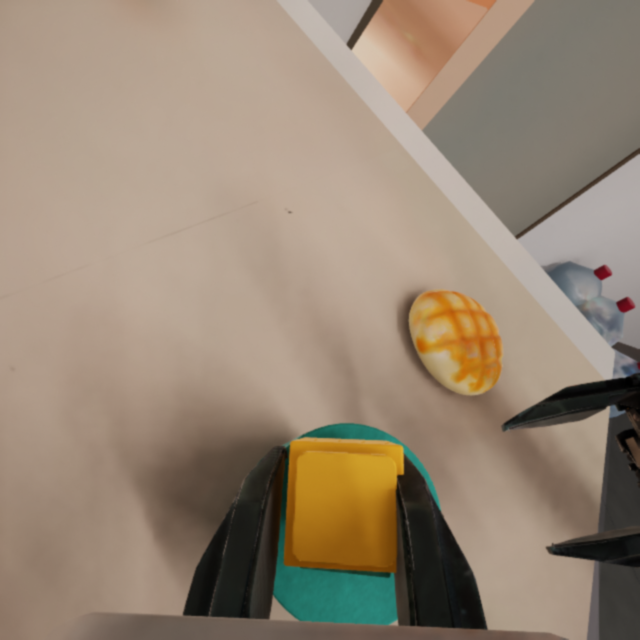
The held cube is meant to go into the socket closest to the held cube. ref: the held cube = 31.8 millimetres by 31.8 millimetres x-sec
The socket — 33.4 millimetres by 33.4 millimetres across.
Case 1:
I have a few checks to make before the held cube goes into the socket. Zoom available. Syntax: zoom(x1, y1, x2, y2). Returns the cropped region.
zoom(170, 350, 460, 640)
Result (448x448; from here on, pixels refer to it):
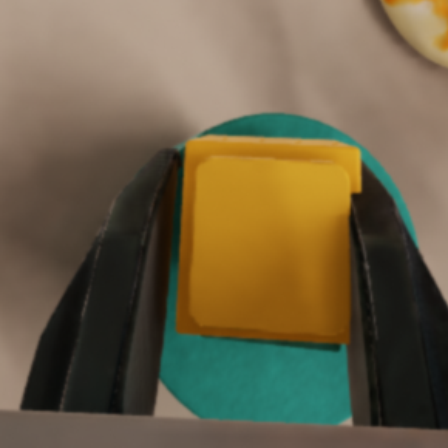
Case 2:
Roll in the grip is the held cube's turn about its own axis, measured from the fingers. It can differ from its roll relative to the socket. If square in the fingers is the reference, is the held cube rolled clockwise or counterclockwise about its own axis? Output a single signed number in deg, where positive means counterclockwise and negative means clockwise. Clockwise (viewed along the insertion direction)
-1
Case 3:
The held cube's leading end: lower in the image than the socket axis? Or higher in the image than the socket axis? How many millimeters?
14 mm higher
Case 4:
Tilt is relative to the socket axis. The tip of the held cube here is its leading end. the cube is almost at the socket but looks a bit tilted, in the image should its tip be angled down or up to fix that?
its tip should be angled down.
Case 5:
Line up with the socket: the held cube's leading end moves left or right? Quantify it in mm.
3 mm right
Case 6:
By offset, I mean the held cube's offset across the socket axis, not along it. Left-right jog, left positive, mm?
-3 mm
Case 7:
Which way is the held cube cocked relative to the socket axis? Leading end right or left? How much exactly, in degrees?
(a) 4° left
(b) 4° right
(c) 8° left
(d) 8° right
d
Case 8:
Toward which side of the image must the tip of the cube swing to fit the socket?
Left
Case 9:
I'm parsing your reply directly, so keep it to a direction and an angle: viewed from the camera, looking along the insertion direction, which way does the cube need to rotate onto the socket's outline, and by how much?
clockwise 5°
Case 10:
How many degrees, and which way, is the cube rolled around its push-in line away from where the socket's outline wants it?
5° counterclockwise.
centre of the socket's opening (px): (277, 266)
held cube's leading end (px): (269, 208)
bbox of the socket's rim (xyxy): [199, 184, 349, 352]
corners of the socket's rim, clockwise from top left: (217, 184), (349, 200), (340, 352), (199, 336)
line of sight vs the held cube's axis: 7°
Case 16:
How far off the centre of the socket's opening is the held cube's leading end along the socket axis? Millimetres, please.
Can't tell exactly when looking along the axis: roughly 5 to 23 mm. A side view would help.
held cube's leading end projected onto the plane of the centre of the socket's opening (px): (264, 204)
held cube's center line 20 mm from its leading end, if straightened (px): (284, 218)
